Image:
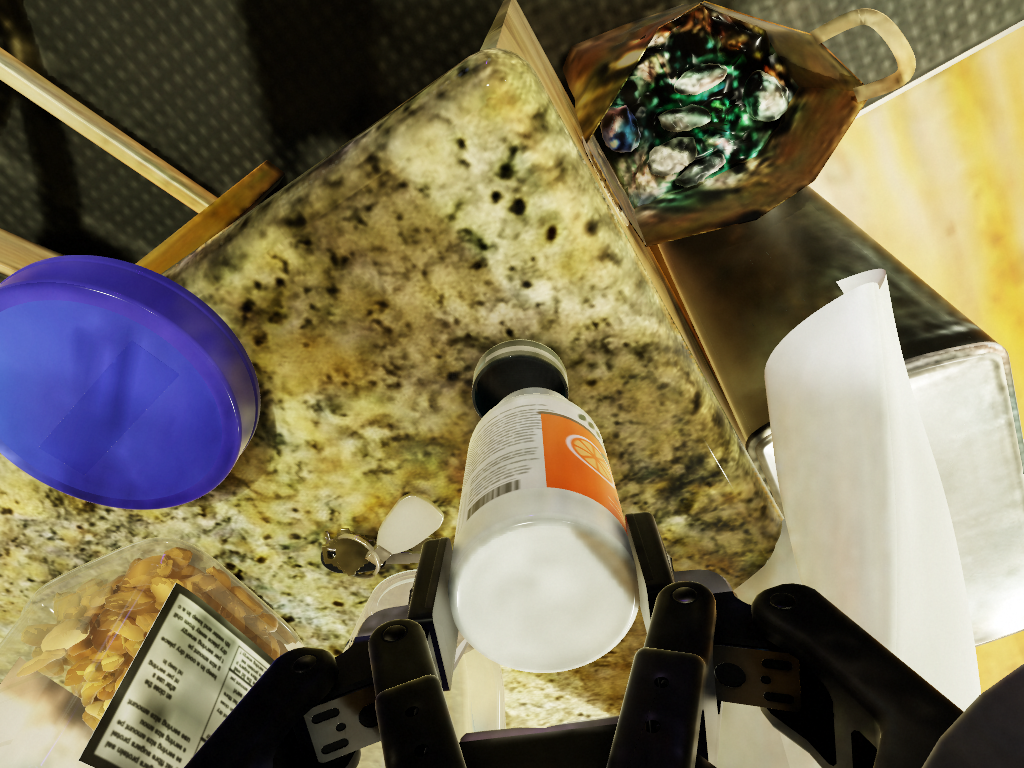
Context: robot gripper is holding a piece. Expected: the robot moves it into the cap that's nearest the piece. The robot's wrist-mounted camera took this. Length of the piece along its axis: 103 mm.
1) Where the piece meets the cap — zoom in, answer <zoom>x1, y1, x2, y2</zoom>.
<zoom>220, 168, 820, 768</zoom>
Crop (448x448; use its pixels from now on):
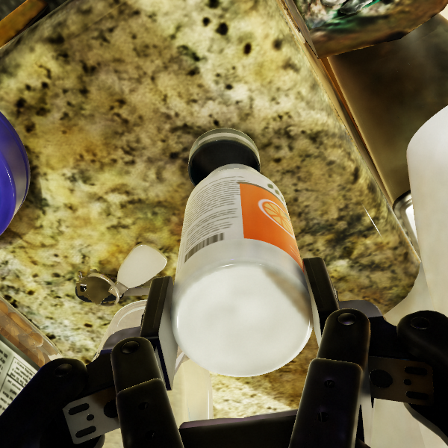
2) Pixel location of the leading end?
(234, 195)
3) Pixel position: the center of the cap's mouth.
(224, 170)
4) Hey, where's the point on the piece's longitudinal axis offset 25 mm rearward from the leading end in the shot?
(236, 217)
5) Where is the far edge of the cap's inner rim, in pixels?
(224, 198)
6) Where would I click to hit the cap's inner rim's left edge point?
(190, 171)
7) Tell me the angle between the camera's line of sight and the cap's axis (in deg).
34.2
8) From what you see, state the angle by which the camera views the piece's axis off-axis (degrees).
25.2
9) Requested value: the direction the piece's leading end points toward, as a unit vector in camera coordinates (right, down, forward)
[0.01, -0.36, 0.93]
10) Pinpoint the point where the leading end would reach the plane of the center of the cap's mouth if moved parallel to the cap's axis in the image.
(234, 182)
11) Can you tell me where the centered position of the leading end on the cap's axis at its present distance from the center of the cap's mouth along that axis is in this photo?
(224, 183)
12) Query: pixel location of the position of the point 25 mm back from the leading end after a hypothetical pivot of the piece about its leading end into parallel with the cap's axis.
(235, 226)
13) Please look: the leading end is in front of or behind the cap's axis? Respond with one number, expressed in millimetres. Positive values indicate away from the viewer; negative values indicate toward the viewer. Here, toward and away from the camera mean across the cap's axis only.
7.9
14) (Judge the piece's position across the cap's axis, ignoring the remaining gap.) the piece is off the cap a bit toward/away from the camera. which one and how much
away, 7.9 mm
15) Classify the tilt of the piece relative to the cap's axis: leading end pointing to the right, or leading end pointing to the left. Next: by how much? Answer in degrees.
0.7 deg left
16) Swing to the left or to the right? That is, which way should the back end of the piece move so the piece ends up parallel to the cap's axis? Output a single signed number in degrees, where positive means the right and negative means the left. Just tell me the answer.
-0.7
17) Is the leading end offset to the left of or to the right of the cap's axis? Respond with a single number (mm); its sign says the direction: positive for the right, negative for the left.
5.8
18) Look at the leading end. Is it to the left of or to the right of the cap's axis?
Right
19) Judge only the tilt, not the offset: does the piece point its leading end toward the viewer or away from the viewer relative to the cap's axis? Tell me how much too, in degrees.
11.9 deg away
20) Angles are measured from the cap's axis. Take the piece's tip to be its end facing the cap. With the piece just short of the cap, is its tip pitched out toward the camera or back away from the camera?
Back away from the camera
